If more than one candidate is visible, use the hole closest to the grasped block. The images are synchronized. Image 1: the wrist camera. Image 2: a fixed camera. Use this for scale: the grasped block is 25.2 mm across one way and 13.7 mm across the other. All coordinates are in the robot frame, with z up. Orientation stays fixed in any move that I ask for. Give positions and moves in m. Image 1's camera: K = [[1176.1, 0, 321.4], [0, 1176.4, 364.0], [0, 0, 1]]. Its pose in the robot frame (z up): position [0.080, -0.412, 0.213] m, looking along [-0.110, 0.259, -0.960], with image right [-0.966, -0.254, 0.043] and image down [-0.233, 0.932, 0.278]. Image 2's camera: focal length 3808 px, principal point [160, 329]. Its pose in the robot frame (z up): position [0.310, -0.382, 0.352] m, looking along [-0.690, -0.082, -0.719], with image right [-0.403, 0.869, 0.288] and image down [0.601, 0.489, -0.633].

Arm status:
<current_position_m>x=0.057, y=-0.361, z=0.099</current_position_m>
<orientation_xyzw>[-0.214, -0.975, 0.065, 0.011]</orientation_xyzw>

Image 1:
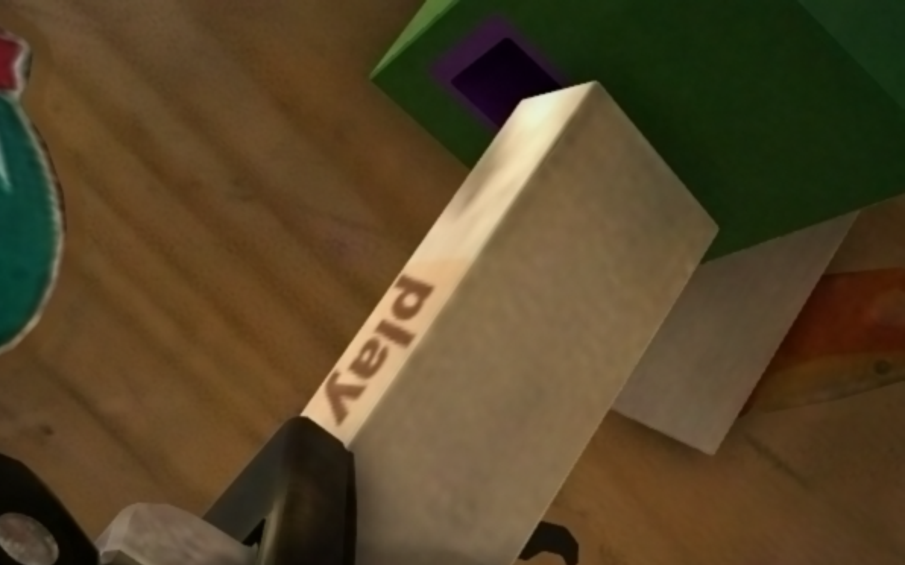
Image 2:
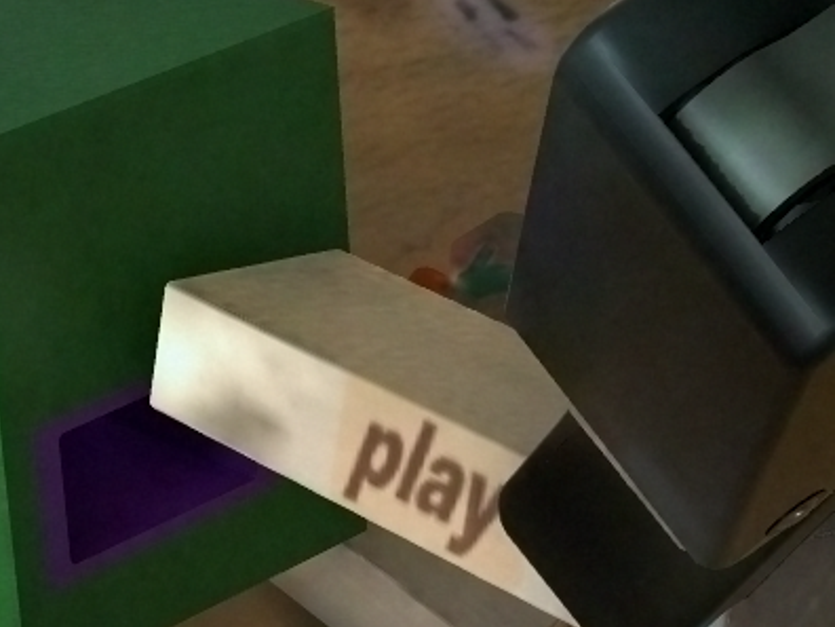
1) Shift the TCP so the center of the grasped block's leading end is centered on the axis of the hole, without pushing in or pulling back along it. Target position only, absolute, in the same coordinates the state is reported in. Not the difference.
x=0.066, y=-0.356, z=0.086
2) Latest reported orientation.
[-0.214, -0.975, 0.065, 0.011]
